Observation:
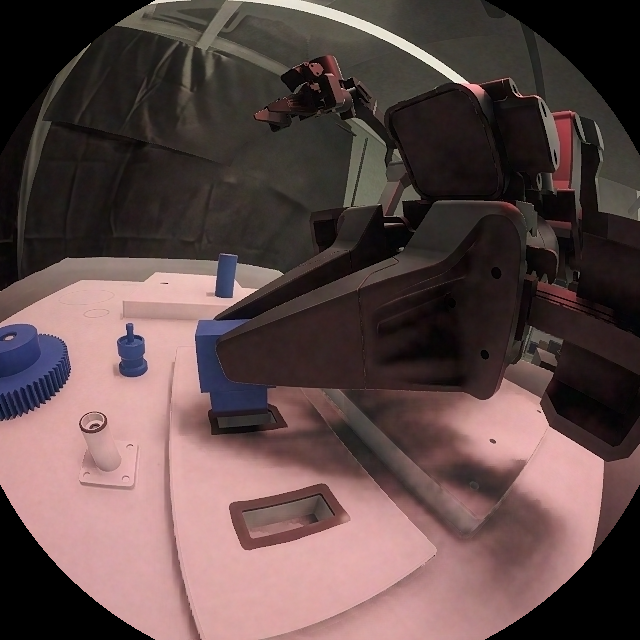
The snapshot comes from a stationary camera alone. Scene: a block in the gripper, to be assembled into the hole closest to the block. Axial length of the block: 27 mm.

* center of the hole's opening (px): (245,415)
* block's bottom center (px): (239,408)
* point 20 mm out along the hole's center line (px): (248,360)
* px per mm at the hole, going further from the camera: 1.9
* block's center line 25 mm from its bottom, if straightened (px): (243,332)
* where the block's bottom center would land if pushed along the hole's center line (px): (239,415)
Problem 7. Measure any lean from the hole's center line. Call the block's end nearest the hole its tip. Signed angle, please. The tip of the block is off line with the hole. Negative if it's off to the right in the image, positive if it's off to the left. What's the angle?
-5.2°
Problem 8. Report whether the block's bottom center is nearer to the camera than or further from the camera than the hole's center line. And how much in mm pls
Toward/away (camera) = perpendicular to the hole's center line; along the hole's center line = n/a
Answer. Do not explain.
nearer, 0.4 mm
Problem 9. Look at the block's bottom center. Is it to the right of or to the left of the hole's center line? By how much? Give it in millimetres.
left, 2.0 mm
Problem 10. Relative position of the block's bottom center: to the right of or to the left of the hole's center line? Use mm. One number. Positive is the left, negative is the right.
2.0
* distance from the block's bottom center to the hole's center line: 2.0 mm
